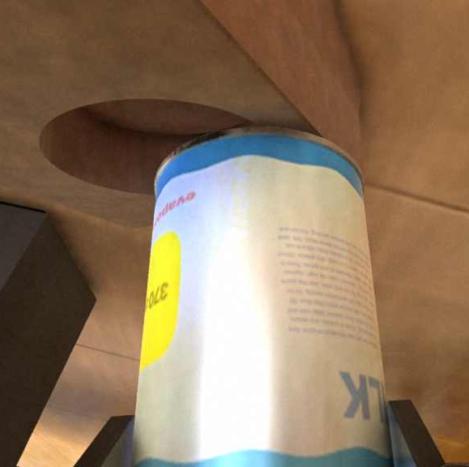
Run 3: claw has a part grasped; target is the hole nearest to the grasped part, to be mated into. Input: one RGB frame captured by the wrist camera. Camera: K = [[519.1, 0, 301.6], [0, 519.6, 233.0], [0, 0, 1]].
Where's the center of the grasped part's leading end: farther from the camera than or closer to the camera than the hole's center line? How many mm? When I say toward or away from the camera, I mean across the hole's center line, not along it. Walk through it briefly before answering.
Leading end at (260, 191), hole at (165, 157)
Gap along the axis ≈ 7.9 mm
Pushed straight in, it lands at (260, 170)
Its miss has a component of 12.6 px farther from the camera
Scale that way ≈ 1.13 px/mm
Offset = 12.6 / 1.13 = 11.2 mm
Answer: Farther, 11.2 mm
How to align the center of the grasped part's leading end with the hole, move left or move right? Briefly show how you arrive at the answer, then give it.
Leading end at (260, 191), hole at (165, 157)
Gap along the axis ≈ 7.9 mm
Pushed straight in, it lands at (260, 170)
Its miss has a component of 93.9 px right
Scale that way ≈ 2.9 px/mm
Offset = 93.9 / 2.9 = 32.4 mm
Answer: Left
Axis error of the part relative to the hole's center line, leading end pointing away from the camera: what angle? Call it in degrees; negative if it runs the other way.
+12
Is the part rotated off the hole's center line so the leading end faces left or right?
Right
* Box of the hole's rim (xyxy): [39, 98, 279, 195]
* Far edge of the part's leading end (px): (254, 237)
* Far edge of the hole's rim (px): (174, 195)
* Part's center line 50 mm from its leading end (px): (262, 325)
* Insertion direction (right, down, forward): [-0.06, -0.96, 0.26]
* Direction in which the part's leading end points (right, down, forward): [-0.05, -0.89, 0.45]
